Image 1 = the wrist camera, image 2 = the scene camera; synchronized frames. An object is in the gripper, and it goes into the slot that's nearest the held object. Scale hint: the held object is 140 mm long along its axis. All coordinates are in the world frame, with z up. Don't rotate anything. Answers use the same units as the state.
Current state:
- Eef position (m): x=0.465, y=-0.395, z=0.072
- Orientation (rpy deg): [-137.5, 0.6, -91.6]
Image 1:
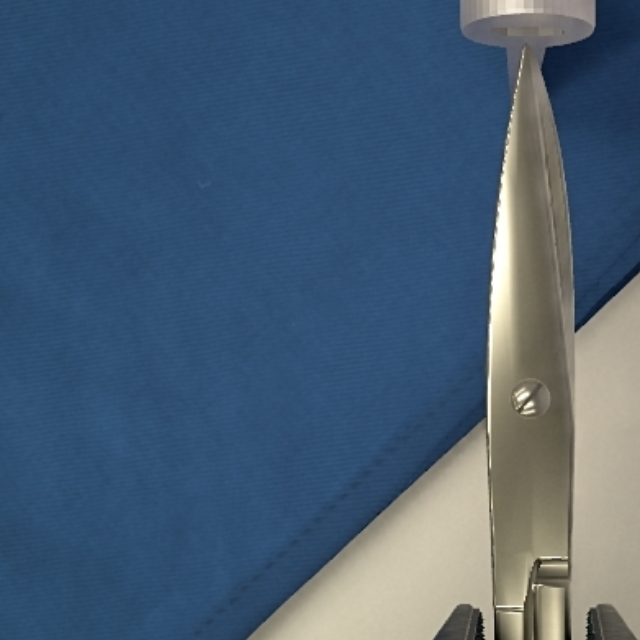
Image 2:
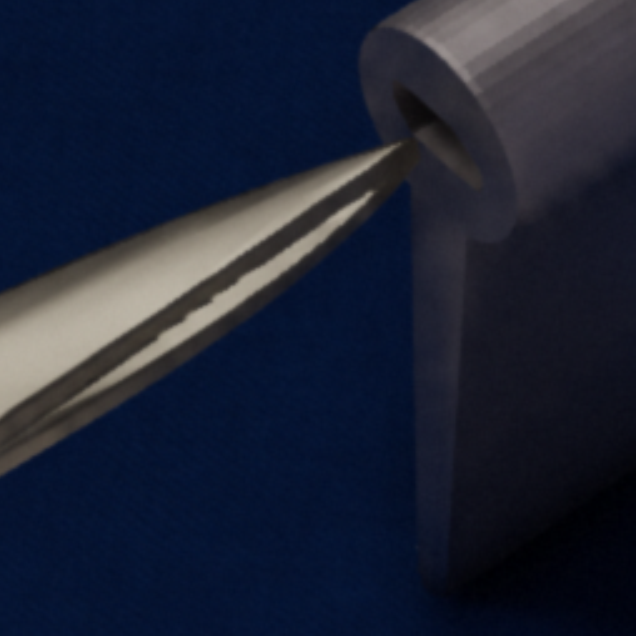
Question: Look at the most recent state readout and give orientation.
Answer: [-137.5, 0.6, -91.6]
